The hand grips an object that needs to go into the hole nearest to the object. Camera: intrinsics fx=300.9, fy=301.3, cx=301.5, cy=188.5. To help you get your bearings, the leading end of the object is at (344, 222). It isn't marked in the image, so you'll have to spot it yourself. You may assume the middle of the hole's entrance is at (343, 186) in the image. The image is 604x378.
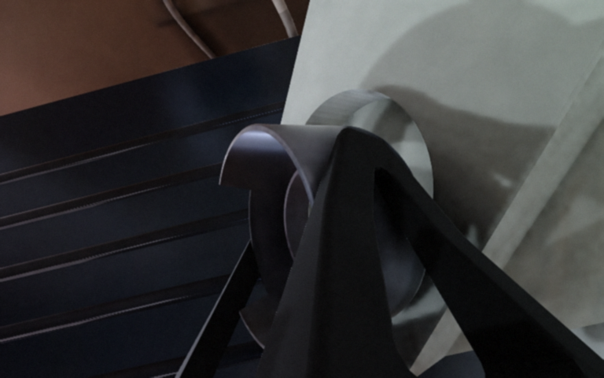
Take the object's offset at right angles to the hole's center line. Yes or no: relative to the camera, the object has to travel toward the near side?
No

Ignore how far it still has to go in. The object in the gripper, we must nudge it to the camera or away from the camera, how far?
Away from the camera, 2 mm.

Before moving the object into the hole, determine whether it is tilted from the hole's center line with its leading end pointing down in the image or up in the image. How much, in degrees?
up, 2°

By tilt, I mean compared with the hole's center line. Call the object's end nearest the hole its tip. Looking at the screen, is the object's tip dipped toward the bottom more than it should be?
No

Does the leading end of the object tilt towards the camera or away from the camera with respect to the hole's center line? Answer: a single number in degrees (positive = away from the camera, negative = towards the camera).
-3
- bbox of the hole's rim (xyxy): [289, 88, 433, 283]
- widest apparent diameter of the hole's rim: 194 px
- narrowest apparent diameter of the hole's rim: 143 px
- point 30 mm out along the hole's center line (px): (279, 189)
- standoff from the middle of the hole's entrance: 4 mm
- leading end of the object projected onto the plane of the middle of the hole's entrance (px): (351, 221)
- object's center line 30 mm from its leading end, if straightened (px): (276, 232)
